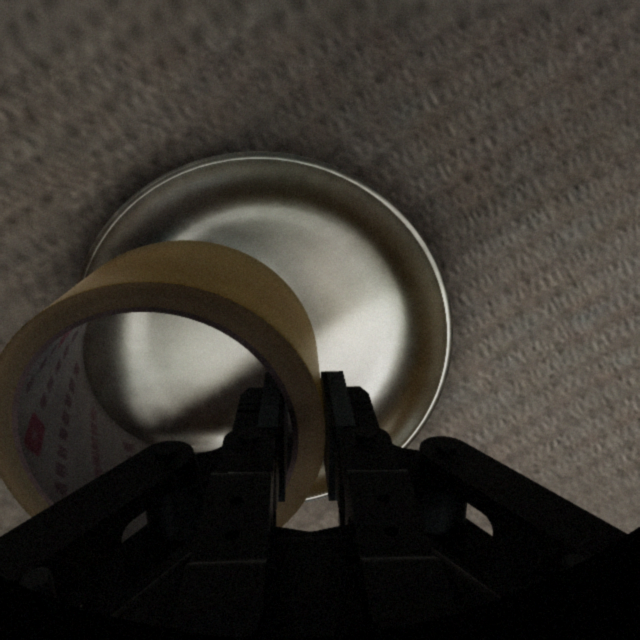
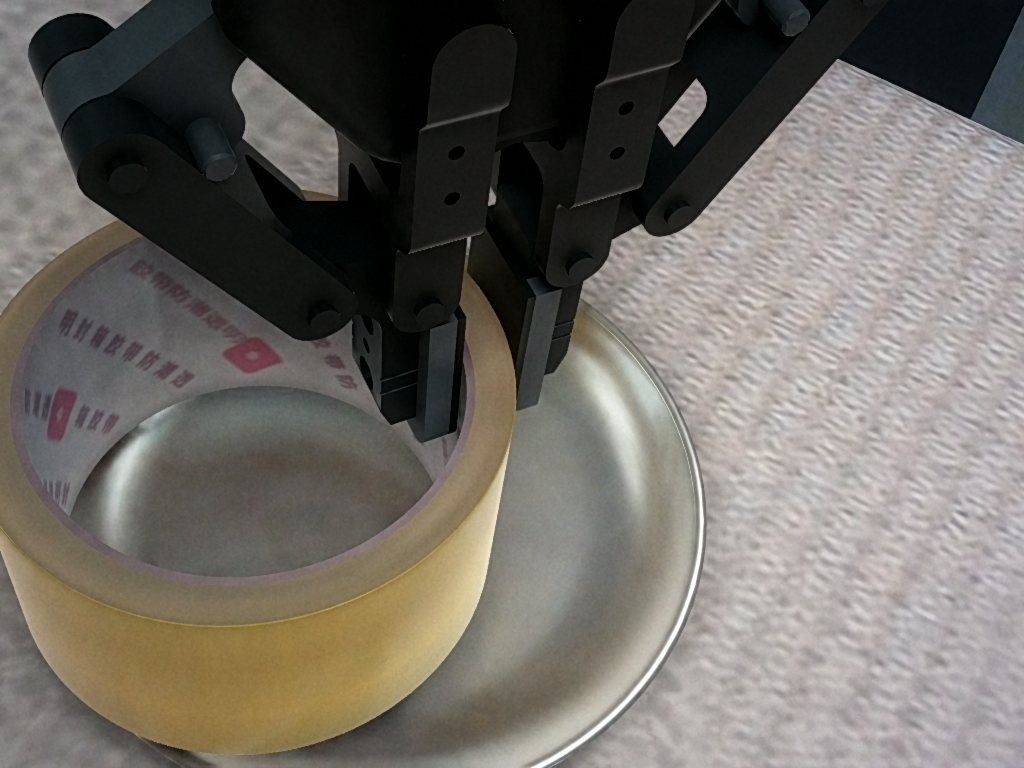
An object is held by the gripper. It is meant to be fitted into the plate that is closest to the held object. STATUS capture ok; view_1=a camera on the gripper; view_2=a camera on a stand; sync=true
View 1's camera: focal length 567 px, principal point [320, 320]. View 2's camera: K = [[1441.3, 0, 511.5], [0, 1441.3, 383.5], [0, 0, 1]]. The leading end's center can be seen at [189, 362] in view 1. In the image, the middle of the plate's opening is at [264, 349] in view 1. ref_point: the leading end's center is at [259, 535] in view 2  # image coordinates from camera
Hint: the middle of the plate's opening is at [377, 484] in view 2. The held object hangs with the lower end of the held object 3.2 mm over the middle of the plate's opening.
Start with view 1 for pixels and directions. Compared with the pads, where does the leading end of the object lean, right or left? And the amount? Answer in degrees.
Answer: 0 deg
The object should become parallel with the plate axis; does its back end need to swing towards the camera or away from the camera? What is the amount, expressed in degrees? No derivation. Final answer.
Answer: away, 1 deg
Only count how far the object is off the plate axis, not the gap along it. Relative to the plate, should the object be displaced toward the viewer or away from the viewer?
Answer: Toward the viewer
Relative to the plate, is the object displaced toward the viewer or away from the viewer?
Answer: Away from the viewer
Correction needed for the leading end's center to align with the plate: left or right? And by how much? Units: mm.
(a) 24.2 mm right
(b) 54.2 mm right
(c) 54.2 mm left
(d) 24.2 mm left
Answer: a
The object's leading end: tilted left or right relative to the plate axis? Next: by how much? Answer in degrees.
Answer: left, 1 deg
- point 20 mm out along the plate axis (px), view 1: [260, 372]
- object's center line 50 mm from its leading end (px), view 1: [159, 434]
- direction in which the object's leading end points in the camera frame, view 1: [-0.05, -0.33, 0.94]
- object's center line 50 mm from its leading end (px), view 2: [248, 389]
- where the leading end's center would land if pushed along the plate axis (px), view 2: [260, 543]
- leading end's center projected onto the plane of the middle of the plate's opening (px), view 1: [191, 359]
